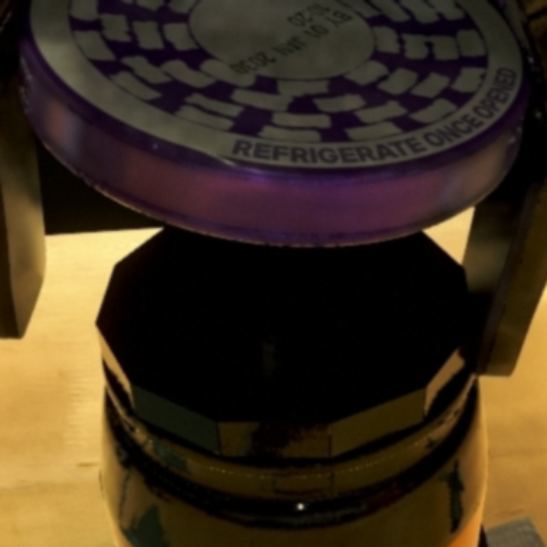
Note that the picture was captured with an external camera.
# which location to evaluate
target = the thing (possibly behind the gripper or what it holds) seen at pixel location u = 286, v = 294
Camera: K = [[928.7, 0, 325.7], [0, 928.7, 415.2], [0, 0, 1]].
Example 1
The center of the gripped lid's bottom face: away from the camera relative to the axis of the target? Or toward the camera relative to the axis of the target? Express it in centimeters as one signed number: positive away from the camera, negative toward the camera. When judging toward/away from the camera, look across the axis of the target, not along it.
0.2
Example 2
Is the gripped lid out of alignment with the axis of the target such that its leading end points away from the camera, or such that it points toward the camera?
away
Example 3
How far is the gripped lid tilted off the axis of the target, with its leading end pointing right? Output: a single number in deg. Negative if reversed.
-7
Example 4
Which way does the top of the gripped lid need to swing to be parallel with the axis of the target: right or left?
left
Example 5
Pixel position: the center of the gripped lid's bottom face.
(277, 86)
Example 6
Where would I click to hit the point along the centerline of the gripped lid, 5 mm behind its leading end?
(280, 52)
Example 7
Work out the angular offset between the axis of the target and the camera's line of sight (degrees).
53 degrees
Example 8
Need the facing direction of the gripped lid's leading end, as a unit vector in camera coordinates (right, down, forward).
[-0.13, 0.64, 0.76]
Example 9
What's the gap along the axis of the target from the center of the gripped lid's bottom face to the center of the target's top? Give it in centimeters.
3.4 cm
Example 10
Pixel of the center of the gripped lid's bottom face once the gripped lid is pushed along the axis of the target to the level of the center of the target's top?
(286, 288)
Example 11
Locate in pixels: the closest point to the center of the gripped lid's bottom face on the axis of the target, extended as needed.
(276, 91)
